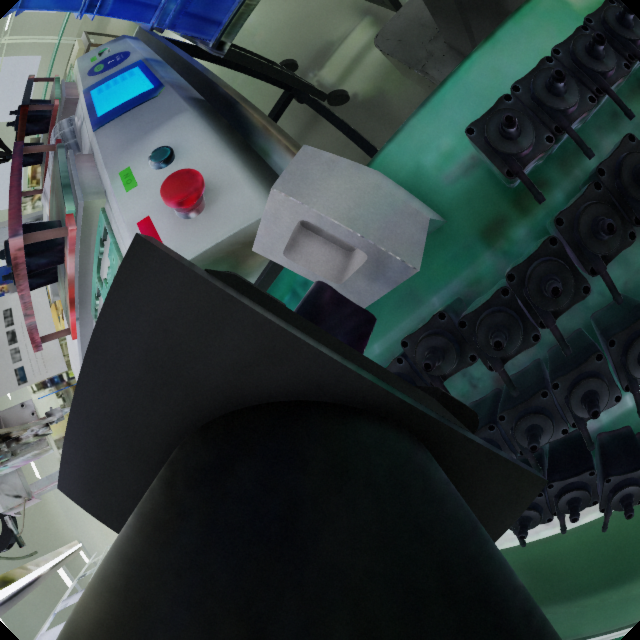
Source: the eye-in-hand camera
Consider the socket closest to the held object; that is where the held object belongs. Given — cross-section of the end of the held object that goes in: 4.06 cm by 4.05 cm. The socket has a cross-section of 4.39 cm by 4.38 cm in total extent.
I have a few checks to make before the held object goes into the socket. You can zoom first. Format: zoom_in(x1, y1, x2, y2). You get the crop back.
zoom_in(220, 150, 500, 430)
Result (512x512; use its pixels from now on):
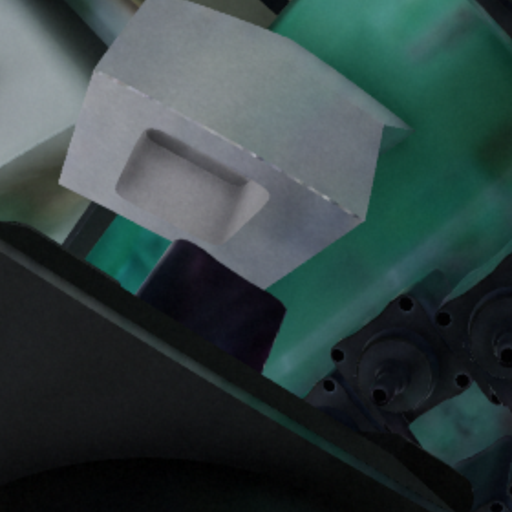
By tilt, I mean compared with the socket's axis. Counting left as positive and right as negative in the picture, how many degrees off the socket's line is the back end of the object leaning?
8°
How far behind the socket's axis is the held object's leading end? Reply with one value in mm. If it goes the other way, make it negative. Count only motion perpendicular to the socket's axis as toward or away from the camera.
0.4
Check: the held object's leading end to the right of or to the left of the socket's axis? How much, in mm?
Right, 19.6 mm
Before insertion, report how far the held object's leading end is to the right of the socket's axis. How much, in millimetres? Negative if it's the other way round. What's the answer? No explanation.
19.6
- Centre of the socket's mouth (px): (186, 192)
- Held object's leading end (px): (213, 293)
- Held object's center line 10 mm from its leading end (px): (198, 319)
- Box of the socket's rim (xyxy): [111, 122, 276, 249]
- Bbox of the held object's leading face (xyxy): [145, 231, 294, 342]
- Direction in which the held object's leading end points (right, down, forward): [0.46, -0.79, 0.41]
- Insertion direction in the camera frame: [0.34, -0.85, 0.40]
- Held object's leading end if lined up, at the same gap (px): (153, 267)
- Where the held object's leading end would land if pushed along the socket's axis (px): (242, 216)
